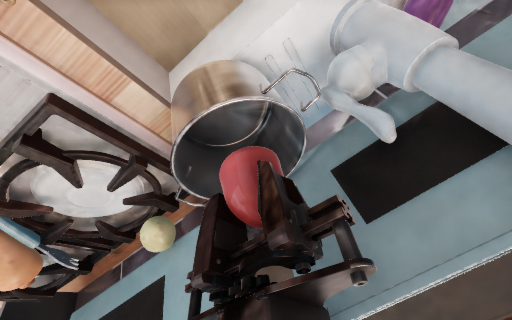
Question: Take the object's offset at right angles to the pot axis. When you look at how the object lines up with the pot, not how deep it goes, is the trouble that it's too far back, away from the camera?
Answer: Yes

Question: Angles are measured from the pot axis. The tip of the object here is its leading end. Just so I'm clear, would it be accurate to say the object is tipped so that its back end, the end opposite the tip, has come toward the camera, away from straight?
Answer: No

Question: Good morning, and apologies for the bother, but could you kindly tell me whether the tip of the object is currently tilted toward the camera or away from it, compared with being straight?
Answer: Toward
